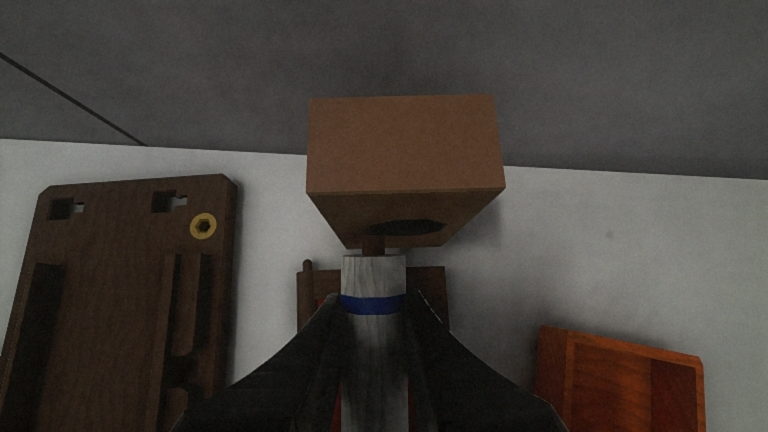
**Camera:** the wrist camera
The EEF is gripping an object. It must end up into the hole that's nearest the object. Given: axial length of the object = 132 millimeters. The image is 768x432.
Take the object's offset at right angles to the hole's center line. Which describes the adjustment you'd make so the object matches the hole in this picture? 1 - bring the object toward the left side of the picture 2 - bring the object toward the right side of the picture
2
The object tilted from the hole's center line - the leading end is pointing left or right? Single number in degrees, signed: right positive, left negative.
1
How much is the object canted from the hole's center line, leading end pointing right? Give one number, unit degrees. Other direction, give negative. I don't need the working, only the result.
1
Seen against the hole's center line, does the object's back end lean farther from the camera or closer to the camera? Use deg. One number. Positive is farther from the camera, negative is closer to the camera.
10
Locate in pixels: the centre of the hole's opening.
x=407, y=228
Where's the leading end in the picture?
x=373, y=234
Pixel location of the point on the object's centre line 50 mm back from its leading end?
x=374, y=367
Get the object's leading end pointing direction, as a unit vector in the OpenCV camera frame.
[-0.01, -1.00, 0.08]
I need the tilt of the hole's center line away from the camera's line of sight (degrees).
78°
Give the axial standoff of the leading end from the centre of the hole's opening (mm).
1 mm
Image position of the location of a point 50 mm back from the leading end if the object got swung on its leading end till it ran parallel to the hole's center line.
x=376, y=375
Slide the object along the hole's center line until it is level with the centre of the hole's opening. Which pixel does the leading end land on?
x=373, y=230
